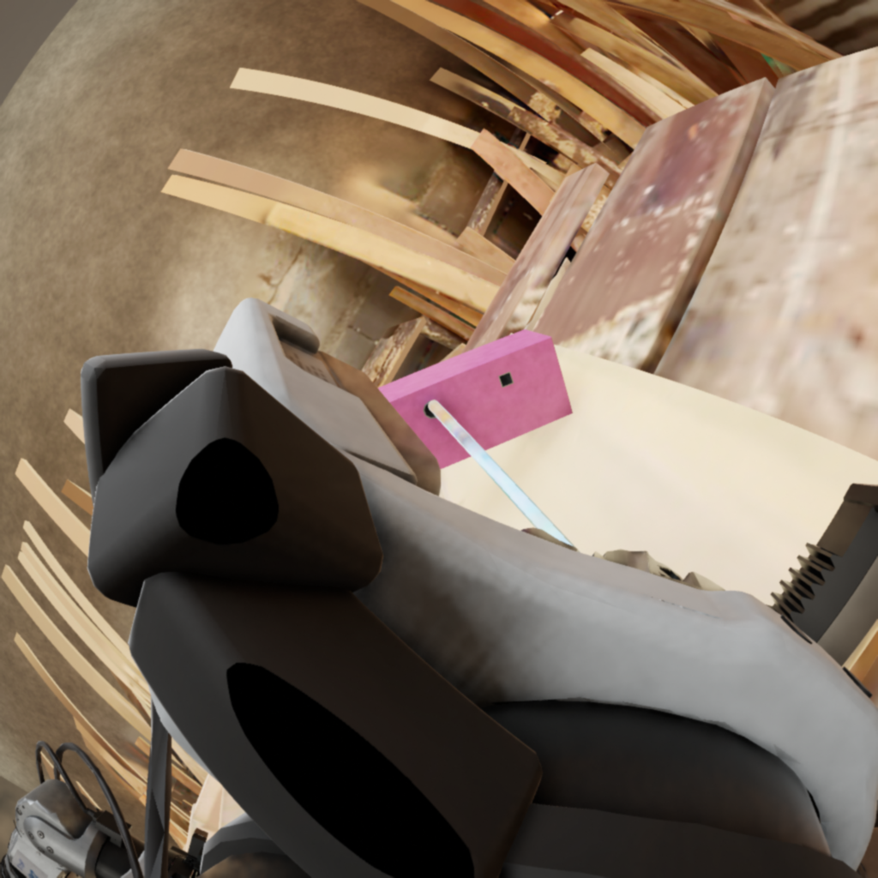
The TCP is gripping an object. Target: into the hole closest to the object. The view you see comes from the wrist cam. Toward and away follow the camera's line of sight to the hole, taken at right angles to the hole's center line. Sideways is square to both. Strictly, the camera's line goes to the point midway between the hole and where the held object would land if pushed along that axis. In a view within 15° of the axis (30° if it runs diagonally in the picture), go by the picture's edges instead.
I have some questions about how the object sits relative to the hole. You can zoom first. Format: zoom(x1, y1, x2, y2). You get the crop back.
zoom(380, 350, 480, 450)
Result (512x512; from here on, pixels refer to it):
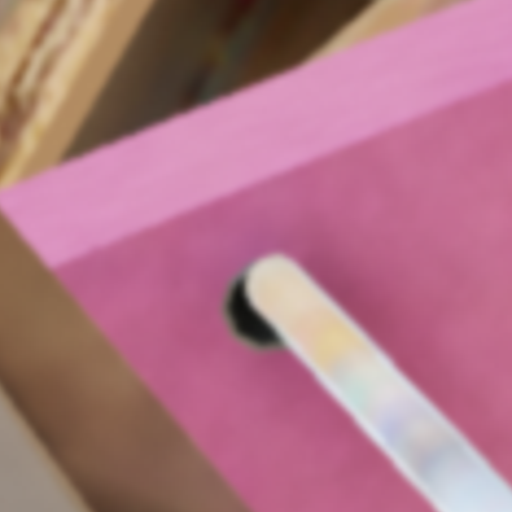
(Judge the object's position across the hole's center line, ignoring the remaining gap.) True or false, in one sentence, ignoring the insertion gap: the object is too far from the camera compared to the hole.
False, it is not too far from the camera.
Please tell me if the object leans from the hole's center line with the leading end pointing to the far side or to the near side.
Near side
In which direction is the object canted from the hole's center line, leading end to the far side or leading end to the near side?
Near side
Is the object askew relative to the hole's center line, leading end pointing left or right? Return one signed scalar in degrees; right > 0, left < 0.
-6
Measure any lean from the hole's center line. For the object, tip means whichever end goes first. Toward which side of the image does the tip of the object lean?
Left
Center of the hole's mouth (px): (270, 305)
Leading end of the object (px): (268, 277)
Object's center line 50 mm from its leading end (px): (447, 470)
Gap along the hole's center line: 1.5 mm
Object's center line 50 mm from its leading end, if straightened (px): (352, 416)
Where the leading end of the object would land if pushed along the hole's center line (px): (266, 274)
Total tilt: 13°
